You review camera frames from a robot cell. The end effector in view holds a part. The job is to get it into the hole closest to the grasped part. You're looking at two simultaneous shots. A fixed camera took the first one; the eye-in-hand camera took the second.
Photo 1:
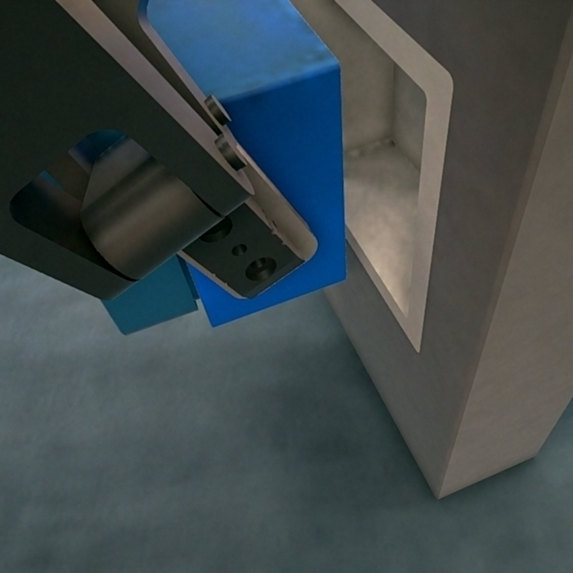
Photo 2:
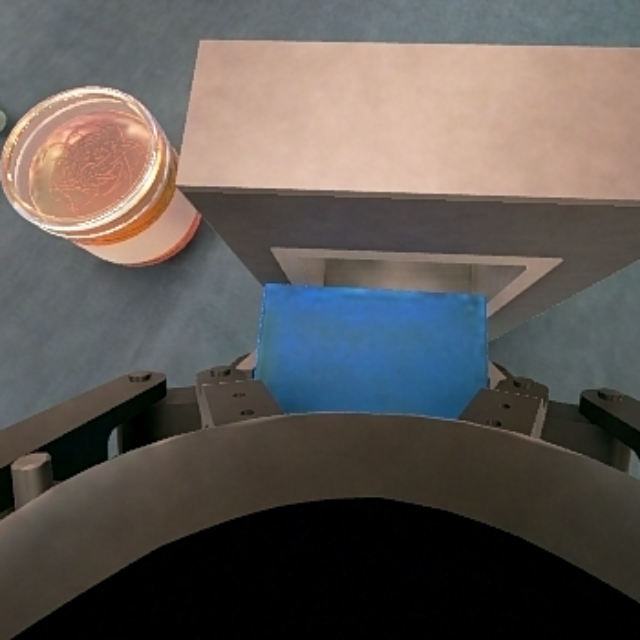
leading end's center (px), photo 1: [293, 116]
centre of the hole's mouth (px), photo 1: [349, 143]
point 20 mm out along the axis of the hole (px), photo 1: [273, 169]
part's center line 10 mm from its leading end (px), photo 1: [256, 128]
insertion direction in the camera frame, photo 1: [0.93, -0.35, 0.12]
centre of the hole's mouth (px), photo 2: [403, 292]
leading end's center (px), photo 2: [372, 314]
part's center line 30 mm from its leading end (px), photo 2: [367, 402]
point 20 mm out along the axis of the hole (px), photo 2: [401, 346]
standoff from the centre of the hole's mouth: 9.9 mm
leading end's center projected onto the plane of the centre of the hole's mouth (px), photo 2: [373, 287]
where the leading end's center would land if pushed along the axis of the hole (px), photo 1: [330, 103]
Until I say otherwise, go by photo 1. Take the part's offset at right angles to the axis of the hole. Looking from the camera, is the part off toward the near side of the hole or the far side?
Far side
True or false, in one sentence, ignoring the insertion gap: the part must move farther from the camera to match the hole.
False, it must not move farther from the camera.
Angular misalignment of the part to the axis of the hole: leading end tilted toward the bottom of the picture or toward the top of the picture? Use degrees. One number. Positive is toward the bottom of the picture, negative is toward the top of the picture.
1
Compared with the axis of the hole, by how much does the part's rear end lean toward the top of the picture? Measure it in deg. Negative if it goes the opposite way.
1
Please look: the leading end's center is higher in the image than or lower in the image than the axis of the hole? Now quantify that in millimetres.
higher, 10.5 mm
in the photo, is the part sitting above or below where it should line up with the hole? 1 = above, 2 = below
1
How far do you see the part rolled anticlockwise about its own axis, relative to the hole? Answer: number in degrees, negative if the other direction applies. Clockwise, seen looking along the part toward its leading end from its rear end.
-1
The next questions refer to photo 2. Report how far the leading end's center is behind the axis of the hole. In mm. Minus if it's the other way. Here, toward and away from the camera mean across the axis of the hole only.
-5.2
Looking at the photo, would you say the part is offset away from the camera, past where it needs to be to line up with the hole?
No
